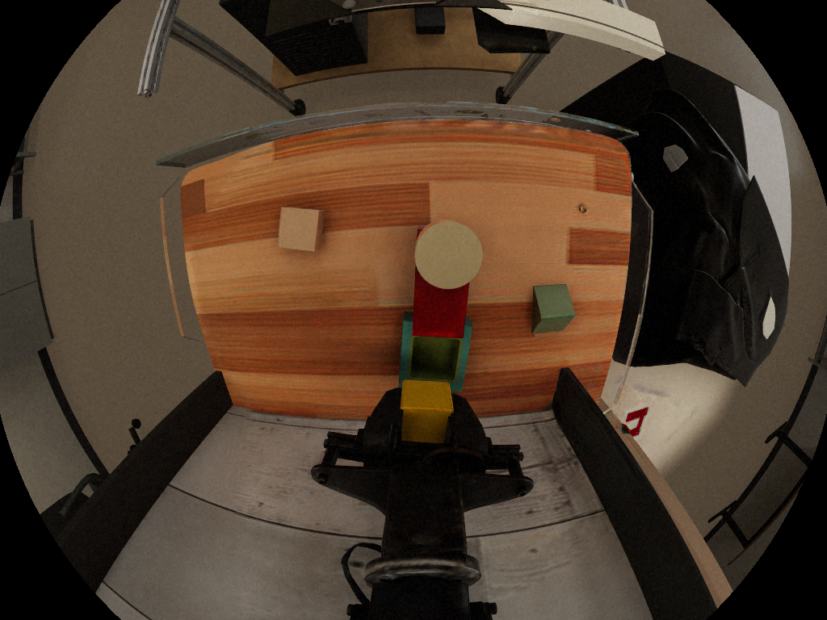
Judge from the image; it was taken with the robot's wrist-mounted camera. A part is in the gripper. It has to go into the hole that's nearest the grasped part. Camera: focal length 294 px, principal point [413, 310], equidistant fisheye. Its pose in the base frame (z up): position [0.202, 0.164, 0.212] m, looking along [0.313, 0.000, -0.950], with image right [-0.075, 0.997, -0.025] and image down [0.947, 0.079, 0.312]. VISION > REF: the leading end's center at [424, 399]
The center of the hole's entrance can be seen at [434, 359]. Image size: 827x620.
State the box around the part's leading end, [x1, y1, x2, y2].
[400, 378, 449, 417]
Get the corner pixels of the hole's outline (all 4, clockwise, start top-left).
[413, 336], [460, 339], [454, 380], [410, 377]
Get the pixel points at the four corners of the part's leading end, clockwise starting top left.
[402, 378], [449, 381], [444, 417], [400, 415]
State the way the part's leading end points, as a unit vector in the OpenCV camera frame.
[0.02, -0.32, 0.95]
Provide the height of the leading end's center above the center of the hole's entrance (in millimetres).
35
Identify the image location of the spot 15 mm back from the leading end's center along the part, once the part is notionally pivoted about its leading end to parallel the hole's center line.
[424, 413]
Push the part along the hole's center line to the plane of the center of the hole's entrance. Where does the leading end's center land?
[424, 372]
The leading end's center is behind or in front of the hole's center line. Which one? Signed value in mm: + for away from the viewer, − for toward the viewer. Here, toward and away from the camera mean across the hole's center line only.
11
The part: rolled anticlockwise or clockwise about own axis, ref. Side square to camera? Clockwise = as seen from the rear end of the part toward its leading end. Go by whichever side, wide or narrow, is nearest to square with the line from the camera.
clockwise
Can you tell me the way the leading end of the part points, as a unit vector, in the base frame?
[-0.01, -0.01, -1.00]
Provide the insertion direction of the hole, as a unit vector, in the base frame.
[0.00, 0.00, -1.00]
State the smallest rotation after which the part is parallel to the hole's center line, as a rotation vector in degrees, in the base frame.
[0, -1, 0]
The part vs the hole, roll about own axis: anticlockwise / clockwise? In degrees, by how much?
1 degree anticlockwise
